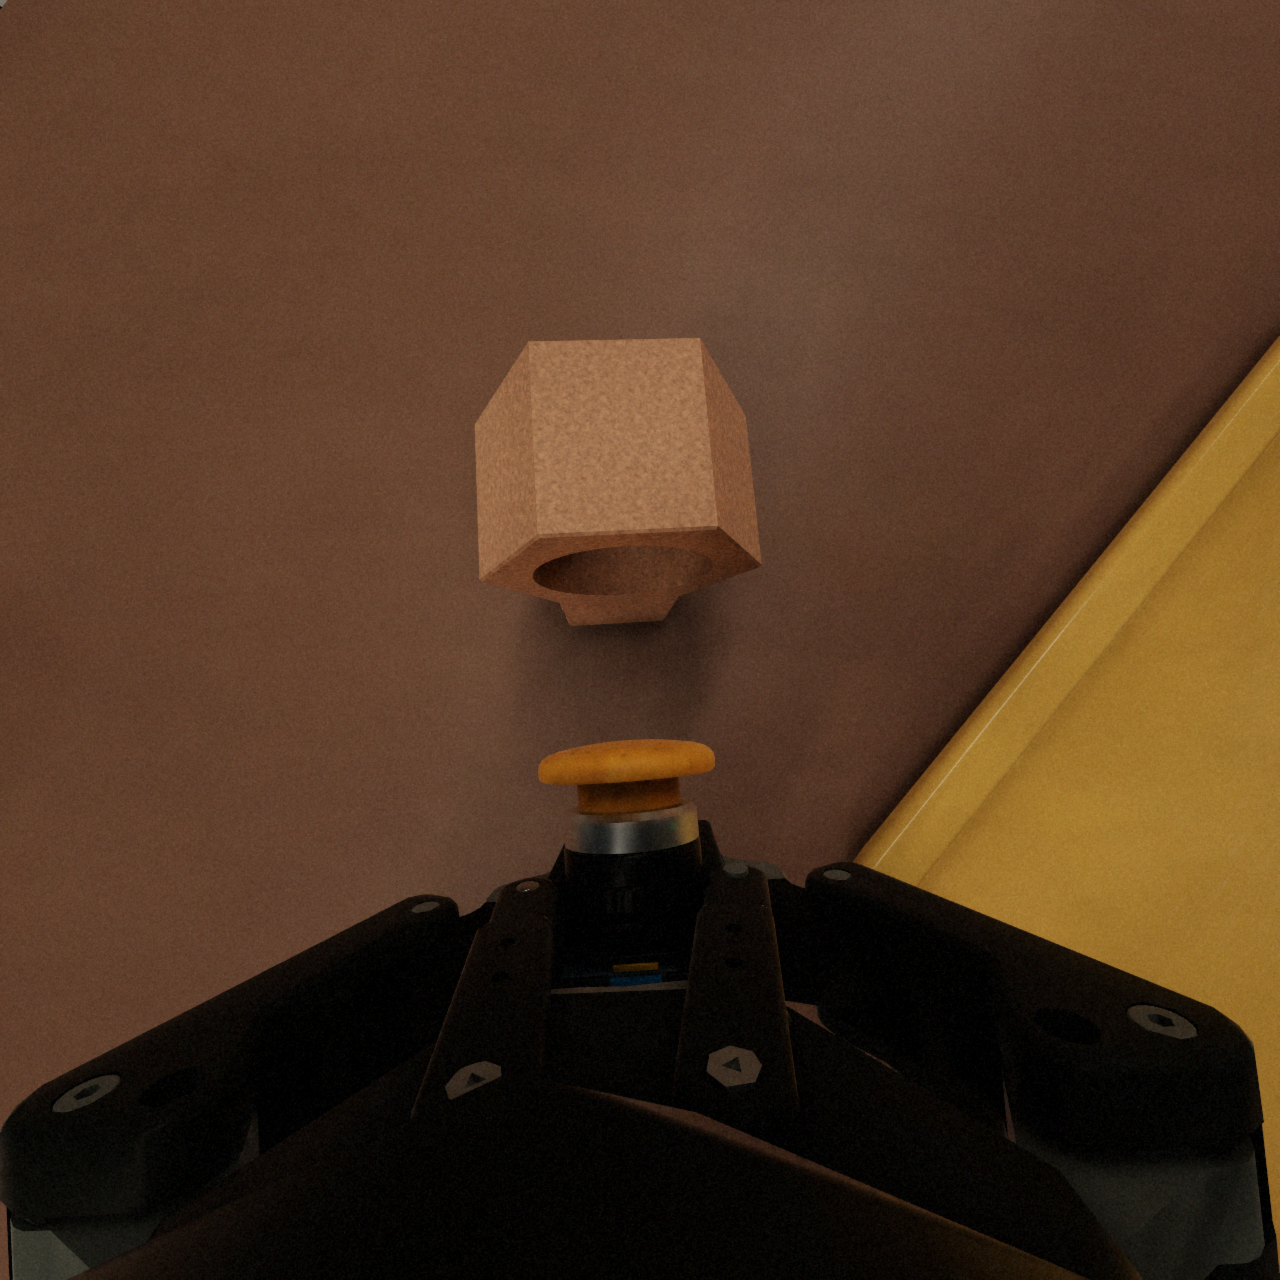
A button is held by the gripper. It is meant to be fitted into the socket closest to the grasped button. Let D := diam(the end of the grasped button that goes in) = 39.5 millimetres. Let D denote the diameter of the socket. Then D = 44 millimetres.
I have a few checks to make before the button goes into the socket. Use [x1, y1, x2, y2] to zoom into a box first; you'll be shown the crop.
[210, 410, 860, 1060]
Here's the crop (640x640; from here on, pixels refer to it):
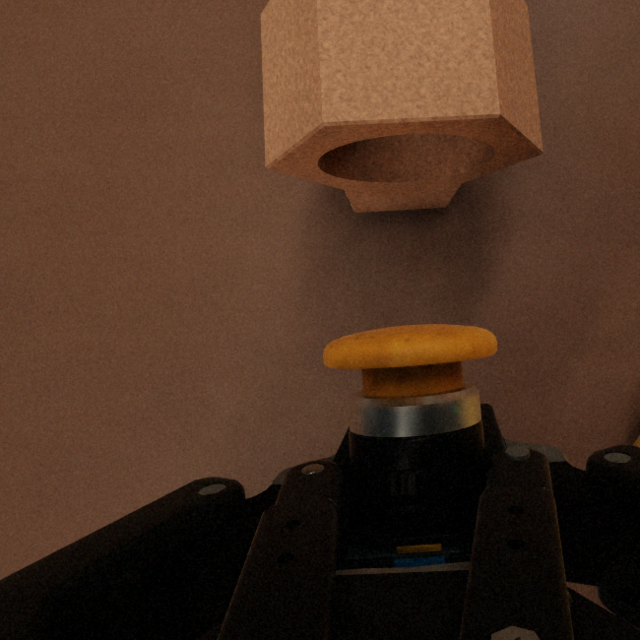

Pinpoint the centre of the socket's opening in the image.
[407, 161]

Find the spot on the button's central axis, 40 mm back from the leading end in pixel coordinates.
[421, 510]

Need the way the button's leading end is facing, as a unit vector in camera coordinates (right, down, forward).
[-0.07, -0.98, 0.16]

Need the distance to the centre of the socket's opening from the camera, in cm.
13.7 cm

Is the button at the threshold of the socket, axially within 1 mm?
no

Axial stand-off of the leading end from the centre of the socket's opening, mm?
40.0 mm

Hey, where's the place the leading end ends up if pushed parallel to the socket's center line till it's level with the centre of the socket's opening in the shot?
[397, 157]

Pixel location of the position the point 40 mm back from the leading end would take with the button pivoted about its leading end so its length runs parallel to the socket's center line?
[421, 509]

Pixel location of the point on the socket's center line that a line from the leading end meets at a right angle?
[418, 323]

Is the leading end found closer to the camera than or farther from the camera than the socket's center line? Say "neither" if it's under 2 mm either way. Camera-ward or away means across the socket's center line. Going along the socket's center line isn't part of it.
closer

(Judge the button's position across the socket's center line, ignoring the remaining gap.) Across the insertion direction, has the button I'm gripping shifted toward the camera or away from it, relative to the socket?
It has shifted toward the camera.

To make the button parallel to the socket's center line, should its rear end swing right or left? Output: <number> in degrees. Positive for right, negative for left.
-0.1

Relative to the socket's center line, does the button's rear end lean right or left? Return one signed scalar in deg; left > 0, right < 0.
-0.1

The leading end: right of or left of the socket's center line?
left

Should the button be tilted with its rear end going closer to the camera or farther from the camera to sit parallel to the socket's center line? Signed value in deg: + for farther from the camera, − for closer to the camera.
1.3

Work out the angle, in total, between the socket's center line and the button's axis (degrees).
1.3°
